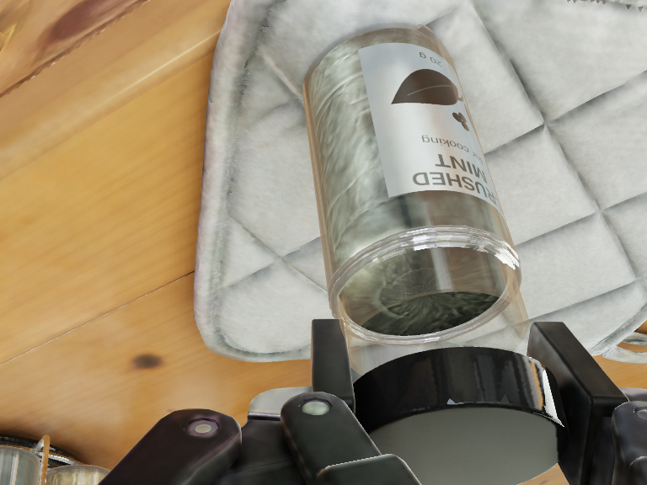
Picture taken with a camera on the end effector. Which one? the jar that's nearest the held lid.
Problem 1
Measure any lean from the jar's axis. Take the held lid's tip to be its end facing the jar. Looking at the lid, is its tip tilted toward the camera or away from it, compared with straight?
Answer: away
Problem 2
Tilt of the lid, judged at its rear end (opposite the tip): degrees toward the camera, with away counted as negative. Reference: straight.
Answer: 3°
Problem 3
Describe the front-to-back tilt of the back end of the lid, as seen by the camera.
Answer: Leaning toward the camera
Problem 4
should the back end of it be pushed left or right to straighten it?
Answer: right
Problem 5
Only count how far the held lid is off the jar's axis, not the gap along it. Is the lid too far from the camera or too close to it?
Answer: Too far from the camera, by 5 mm.
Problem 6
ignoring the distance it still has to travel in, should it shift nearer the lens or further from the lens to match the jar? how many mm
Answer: nearer the lens, 5 mm
